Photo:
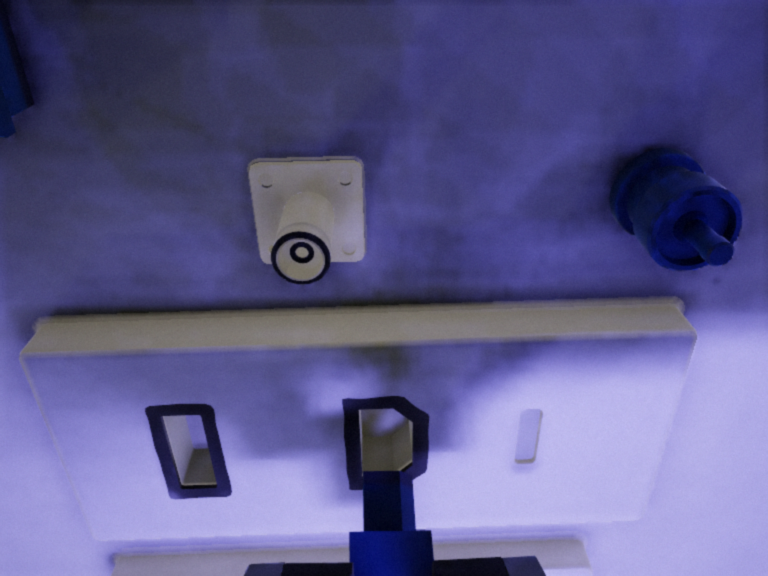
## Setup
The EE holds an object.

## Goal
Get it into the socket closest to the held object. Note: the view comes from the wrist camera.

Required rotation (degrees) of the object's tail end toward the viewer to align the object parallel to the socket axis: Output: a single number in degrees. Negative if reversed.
+19

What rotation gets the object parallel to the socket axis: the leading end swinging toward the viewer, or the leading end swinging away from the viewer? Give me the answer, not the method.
Away

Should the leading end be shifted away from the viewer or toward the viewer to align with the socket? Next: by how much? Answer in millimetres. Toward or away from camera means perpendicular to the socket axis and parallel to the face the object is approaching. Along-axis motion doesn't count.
Away, 0.2 mm
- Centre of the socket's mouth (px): (386, 445)
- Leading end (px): (388, 490)
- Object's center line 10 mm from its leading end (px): (390, 549)
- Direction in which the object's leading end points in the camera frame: [-0.03, -0.77, 0.64]

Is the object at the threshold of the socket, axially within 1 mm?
No
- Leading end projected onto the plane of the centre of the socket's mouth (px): (386, 444)
